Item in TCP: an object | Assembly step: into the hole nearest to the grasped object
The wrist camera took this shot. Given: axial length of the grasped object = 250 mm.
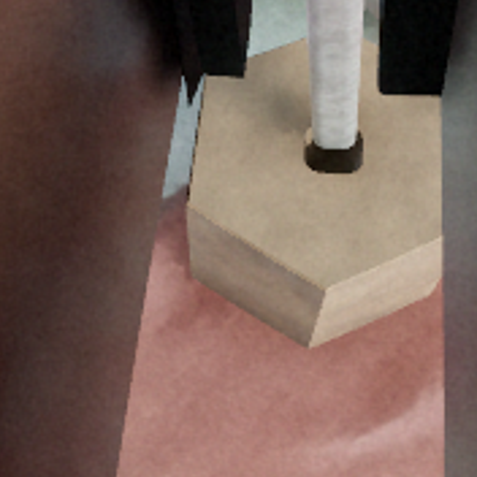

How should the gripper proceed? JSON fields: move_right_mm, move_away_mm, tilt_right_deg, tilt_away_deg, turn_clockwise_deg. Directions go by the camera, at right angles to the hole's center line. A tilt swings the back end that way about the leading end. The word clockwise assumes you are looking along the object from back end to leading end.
{"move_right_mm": 0.5, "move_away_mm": -0.7, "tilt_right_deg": 4, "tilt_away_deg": 7, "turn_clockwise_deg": 0}
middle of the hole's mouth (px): (333, 148)
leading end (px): (334, 130)
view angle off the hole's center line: 25 deg
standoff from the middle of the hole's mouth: 5.6 mm
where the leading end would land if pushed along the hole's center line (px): (331, 144)
